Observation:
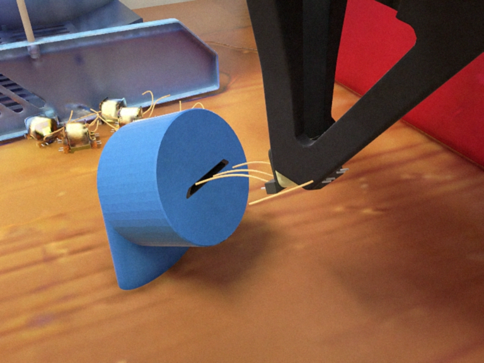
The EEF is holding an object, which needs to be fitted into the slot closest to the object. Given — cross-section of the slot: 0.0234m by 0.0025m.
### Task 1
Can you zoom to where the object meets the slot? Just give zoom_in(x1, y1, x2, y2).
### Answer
zoom_in(160, 100, 310, 250)
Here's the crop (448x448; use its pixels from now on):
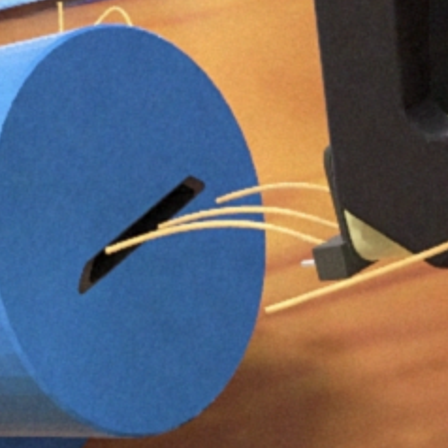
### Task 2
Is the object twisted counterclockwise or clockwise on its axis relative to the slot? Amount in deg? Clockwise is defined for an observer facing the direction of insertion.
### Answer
clockwise, 13°
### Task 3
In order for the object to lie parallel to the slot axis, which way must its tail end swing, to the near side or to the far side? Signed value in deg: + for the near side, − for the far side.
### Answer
0
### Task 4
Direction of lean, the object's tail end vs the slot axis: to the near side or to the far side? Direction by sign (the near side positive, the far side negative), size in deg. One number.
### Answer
0
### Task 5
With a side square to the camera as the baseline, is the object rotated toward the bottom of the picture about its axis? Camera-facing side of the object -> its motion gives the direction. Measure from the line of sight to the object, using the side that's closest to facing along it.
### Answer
yes
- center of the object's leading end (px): (164, 224)
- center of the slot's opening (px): (142, 229)
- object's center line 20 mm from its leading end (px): (294, 205)
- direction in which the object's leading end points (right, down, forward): [-0.78, 0.10, 0.62]
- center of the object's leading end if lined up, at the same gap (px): (164, 226)
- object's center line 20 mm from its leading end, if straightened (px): (295, 209)
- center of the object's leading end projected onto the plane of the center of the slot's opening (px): (142, 226)
